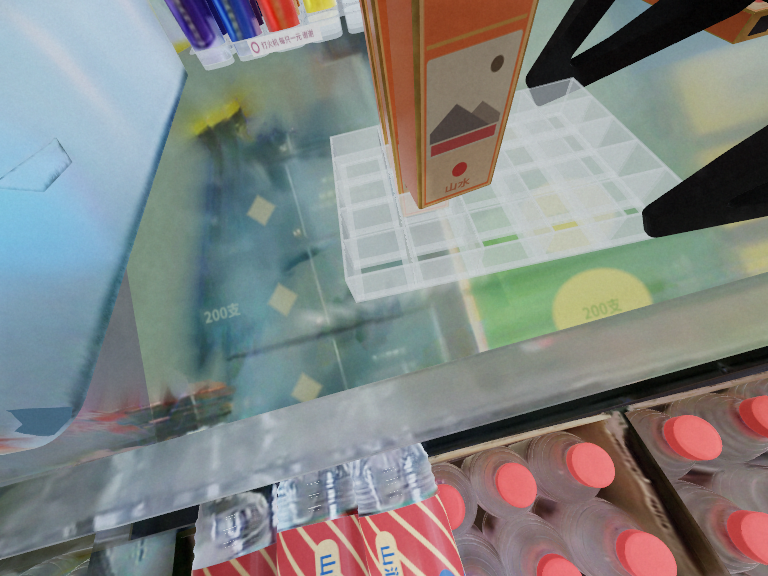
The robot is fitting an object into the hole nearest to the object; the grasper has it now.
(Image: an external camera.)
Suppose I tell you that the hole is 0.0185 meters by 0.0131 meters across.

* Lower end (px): [445, 181]
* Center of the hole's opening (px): [442, 236]
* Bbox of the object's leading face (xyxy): [401, 154, 492, 211]
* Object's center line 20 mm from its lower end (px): [452, 92]
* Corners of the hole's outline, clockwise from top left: [406, 227], [466, 213], [481, 247], [415, 261]
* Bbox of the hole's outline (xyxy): [406, 213, 481, 261]
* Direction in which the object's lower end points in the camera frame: [0.12, 0.44, 0.89]
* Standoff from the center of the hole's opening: 20.0 mm
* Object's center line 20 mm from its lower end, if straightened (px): [447, 88]
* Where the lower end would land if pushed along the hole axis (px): [443, 237]
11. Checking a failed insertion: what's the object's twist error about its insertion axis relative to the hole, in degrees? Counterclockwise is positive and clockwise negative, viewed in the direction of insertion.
9°
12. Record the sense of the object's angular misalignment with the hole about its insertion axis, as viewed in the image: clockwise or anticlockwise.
anticlockwise
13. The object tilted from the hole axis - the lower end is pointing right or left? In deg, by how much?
Left, 2°
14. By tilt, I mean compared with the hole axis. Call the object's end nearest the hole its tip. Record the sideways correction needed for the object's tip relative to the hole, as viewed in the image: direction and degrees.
Right, 2°
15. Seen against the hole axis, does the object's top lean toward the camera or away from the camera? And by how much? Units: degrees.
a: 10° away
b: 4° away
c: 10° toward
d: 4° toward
d
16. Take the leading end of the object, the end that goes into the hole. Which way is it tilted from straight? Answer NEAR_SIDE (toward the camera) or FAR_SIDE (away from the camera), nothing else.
FAR_SIDE
